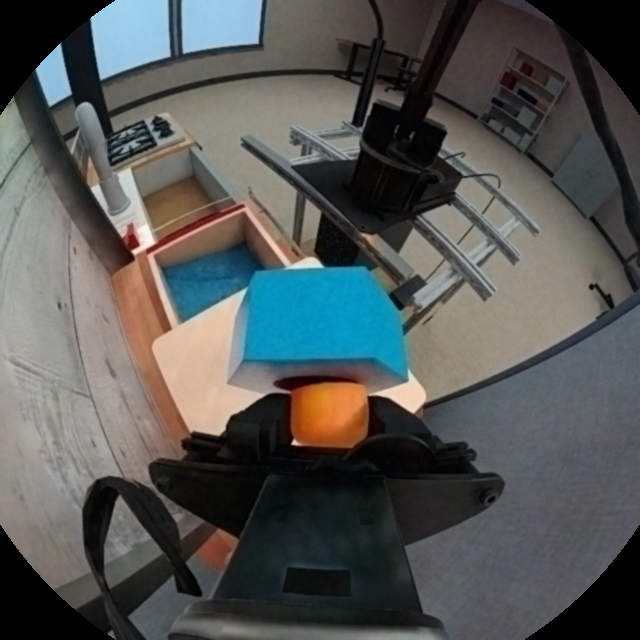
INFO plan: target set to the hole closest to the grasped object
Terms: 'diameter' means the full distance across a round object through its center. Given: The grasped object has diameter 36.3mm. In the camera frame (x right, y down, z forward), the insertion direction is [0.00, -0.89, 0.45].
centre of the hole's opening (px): (315, 386)
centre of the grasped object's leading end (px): (327, 388)
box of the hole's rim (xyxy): [277, 376, 354, 393]
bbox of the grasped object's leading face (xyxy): [291, 379, 364, 394]
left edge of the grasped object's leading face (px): (291, 390)
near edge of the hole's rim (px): (314, 376)
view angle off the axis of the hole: 78°
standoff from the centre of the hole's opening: 2 mm
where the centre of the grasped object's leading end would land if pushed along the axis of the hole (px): (327, 384)
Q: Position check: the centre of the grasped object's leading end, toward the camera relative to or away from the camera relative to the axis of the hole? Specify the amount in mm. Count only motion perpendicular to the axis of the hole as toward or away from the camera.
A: Can't tell exactly from this view: probably between 10 mm toward and 0 mm. A closer look or another angle would help.
